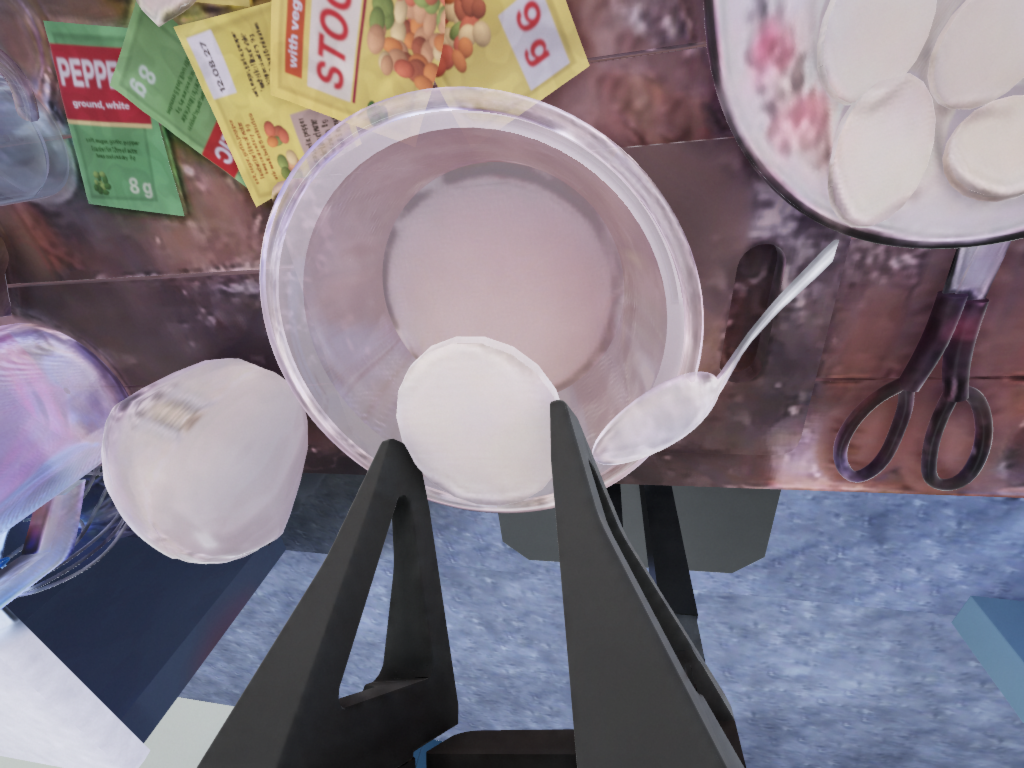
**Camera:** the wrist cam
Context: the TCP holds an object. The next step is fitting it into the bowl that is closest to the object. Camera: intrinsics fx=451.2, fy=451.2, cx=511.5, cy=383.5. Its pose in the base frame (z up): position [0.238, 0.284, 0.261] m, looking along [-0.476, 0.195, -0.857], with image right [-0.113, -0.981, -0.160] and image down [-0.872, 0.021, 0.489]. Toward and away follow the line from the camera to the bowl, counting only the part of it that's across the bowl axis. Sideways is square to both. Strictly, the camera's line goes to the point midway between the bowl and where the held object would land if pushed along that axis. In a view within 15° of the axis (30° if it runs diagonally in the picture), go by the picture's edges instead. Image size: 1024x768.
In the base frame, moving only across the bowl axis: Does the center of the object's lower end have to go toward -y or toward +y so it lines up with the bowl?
+y
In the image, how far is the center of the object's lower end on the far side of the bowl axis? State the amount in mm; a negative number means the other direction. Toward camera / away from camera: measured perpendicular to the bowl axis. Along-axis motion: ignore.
-14
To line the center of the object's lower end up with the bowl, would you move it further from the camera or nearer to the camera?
Further
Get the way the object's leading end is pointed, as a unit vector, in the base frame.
[-0.02, 0.01, -1.00]
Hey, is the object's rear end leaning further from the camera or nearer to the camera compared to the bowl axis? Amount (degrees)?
Nearer, 1 deg
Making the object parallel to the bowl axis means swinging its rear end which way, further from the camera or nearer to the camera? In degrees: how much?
Further, 1 deg
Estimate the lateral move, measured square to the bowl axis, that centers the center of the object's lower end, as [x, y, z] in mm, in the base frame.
[-4.3, 19.5, 0.0]
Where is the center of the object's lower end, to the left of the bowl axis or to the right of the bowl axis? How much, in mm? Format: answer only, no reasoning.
Right, 14 mm
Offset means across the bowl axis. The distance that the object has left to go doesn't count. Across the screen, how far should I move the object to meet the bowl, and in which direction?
14 mm to the left
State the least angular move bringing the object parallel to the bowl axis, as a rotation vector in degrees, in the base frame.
[-1, -1, 0]
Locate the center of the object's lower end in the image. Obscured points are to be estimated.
(482, 422)
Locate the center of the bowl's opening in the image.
(468, 350)
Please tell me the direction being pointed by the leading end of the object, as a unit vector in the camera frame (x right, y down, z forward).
[0.15, -0.47, 0.87]
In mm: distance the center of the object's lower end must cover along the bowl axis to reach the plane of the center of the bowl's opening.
59 mm
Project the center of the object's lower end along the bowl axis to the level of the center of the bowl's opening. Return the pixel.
(514, 338)
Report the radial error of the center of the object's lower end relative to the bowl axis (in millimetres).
20 mm
